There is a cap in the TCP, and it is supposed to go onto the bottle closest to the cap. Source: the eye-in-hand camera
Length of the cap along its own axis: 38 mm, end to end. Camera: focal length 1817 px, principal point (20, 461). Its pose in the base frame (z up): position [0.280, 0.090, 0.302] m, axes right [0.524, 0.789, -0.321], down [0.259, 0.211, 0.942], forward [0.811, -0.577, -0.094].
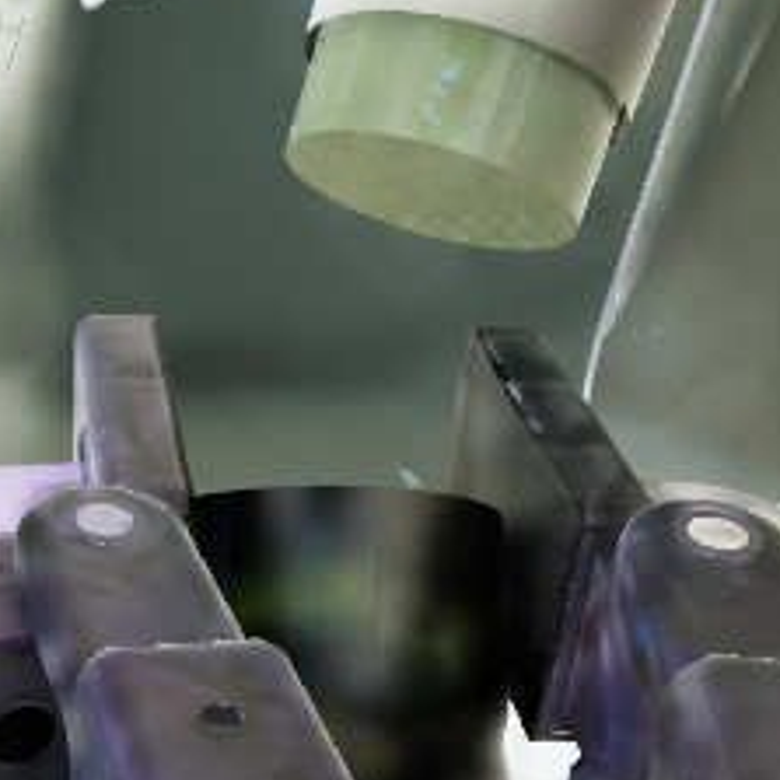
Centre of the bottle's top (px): (428, 192)
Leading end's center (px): (321, 522)
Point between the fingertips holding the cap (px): (299, 409)
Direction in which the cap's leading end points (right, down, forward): [0.03, -0.98, 0.22]

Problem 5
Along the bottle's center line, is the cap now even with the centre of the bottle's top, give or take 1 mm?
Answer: No
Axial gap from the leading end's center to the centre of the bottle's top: 32 mm
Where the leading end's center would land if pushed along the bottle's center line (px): (433, 175)

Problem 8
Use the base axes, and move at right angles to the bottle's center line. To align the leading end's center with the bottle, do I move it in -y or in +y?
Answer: -y

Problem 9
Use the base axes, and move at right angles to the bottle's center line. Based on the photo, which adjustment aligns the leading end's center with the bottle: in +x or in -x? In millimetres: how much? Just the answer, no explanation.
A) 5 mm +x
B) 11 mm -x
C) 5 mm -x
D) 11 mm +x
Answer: A

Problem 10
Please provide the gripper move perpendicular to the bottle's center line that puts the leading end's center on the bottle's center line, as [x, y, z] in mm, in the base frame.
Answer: [4.9, -2.3, 0.0]

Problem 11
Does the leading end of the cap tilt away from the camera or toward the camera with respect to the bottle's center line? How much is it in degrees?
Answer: 5° away

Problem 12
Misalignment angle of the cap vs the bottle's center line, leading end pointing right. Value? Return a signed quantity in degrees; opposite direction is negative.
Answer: -18

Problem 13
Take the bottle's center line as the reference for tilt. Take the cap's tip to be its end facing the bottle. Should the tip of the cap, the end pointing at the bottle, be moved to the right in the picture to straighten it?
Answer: Yes

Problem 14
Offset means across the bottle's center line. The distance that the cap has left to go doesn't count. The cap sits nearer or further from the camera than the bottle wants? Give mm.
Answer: Nearer, 5 mm.

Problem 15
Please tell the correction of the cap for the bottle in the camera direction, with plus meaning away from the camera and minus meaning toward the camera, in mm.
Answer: +5 mm

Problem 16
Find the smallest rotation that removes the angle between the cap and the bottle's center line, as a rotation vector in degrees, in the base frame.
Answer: [18, -4, 0]

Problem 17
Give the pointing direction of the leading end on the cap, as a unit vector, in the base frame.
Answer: [-0.06, -0.31, -0.95]
